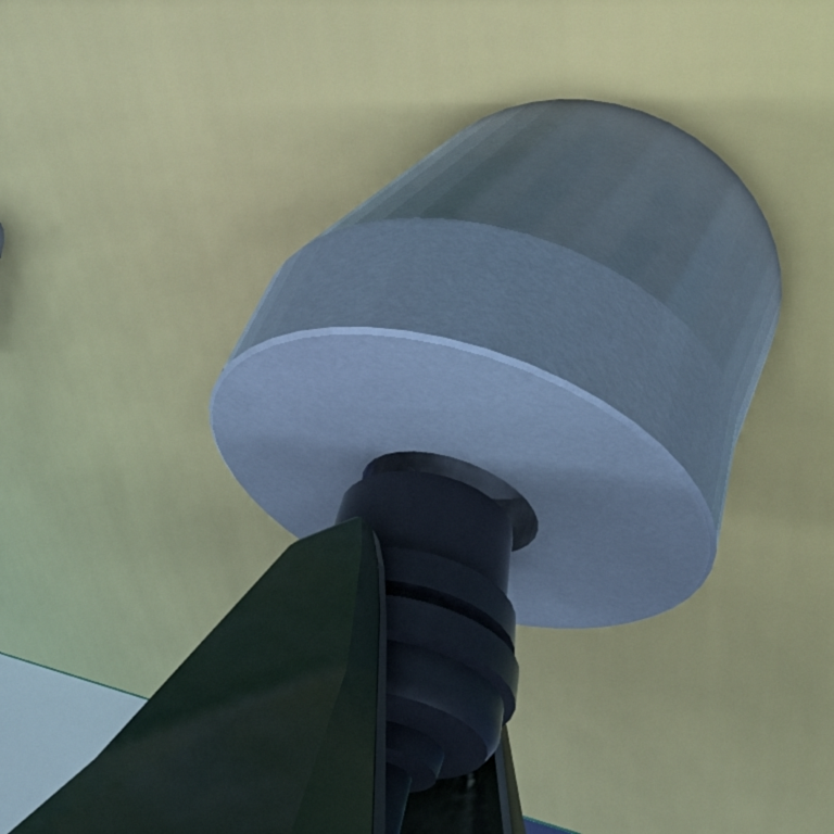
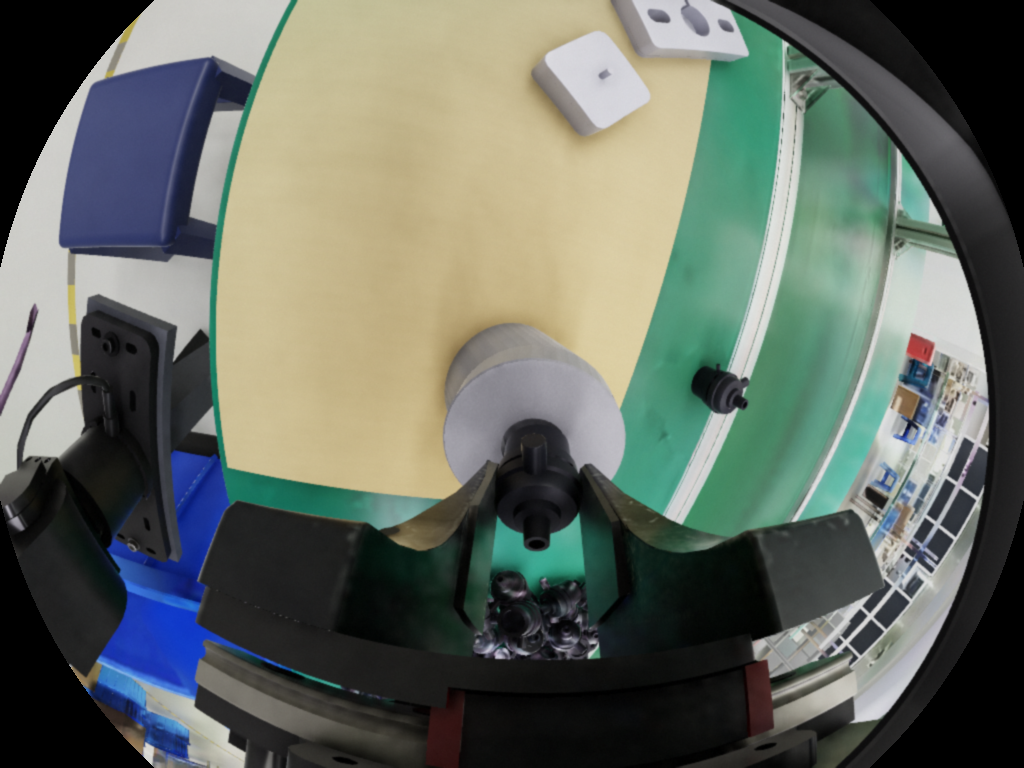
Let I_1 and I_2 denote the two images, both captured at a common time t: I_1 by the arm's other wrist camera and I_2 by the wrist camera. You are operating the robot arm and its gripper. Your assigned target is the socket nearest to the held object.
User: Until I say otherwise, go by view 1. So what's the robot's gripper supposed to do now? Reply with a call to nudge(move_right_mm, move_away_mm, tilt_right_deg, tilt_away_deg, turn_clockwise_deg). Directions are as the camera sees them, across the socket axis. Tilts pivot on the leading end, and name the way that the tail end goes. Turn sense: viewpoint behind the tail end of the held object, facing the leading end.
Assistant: nudge(2.5, 0.1, -7, 7, 0)

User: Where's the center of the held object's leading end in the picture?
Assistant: (425, 524)

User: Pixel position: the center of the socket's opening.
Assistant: (448, 505)

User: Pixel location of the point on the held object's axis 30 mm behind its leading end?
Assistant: (390, 698)

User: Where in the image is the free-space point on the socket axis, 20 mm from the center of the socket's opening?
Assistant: (410, 614)

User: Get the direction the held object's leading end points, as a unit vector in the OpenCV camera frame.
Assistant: [0.17, -0.76, 0.63]

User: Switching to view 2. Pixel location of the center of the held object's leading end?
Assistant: (537, 449)

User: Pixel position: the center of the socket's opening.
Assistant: (533, 448)

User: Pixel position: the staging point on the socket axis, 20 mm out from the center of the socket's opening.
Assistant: (532, 472)

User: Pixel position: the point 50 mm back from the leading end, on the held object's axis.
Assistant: (536, 543)

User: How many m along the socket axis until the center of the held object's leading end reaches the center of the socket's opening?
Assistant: 0.0048 m

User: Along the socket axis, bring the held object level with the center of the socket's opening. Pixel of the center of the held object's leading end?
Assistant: (537, 444)

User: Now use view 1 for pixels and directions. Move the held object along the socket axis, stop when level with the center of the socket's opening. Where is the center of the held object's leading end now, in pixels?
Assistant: (434, 500)
